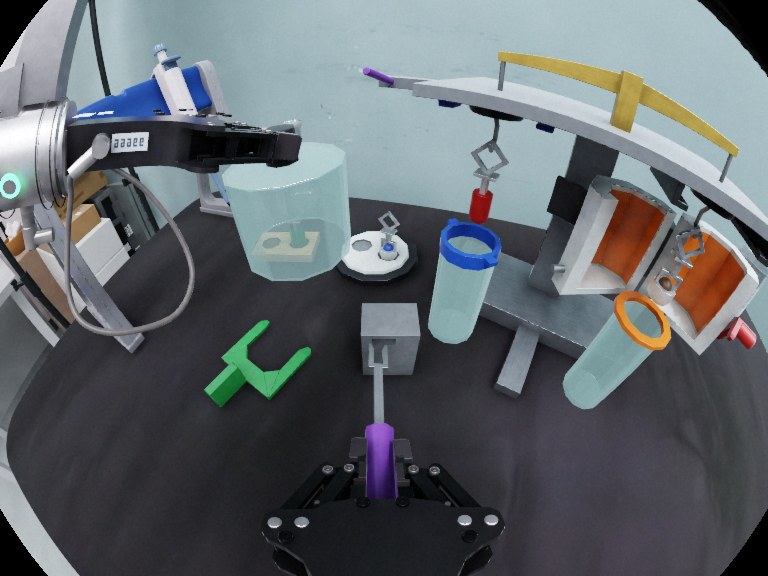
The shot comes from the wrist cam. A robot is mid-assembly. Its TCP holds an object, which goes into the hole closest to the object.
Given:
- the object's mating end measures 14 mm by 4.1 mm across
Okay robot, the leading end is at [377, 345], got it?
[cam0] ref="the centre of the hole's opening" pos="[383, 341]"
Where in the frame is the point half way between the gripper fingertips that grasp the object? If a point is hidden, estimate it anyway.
[380, 445]
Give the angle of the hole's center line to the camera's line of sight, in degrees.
55°
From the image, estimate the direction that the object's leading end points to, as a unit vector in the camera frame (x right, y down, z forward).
[-0.02, -0.59, 0.81]
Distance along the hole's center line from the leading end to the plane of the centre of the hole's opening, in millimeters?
4.7 mm
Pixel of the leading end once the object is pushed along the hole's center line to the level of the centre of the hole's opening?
[377, 340]
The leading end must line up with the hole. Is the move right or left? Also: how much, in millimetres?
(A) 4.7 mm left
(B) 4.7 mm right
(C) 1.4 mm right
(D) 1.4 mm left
B
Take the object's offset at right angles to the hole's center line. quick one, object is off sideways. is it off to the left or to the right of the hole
to the left
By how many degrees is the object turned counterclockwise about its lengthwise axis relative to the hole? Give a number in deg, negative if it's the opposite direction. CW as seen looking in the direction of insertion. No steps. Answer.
-8
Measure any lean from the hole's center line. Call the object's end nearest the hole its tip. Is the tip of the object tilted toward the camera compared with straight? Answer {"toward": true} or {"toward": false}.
{"toward": false}
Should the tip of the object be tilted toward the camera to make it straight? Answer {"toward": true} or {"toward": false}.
{"toward": true}
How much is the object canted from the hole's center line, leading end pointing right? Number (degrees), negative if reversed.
0
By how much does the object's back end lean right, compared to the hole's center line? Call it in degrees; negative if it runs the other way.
0
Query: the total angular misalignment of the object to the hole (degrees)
8°
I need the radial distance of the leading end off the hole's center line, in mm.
4.9 mm
